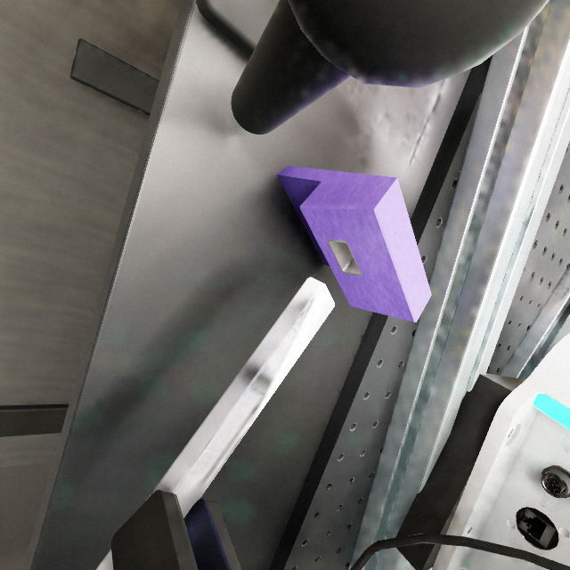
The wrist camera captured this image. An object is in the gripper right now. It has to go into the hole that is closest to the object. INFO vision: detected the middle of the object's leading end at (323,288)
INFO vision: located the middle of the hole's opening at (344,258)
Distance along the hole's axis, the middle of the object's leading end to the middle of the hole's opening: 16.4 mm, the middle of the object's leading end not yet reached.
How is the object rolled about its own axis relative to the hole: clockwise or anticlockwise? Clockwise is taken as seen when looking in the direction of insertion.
Clockwise
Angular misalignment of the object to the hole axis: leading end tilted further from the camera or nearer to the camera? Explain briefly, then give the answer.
If it were straight, the object would be seen about 63° from end-on
It's seen about 76° from end-on
Its back end leans 76 - 63 = 13° further from the camera, so its leading end points nearer to the camera
Answer: Nearer
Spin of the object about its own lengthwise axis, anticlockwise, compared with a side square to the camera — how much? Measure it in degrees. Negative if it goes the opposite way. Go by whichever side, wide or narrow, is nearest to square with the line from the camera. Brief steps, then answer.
Across its leading end, its midline runs from (316,284) to (331,292)
Square to the camera, that would run from (315,282) to (332,294)
So it's rolled about 32° anticlockwise
Answer: 32
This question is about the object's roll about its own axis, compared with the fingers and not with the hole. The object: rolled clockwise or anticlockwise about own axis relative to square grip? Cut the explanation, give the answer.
Clockwise
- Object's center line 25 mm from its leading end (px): (285,342)
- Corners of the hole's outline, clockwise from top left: (328,241), (346,242), (360,274), (343,271)
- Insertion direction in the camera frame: [0.57, -0.72, 0.39]
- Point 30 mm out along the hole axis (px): (303,314)
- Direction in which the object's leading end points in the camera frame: [0.59, -0.79, 0.19]
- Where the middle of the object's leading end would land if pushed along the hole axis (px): (345,258)
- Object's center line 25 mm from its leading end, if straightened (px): (286,340)
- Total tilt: 12°
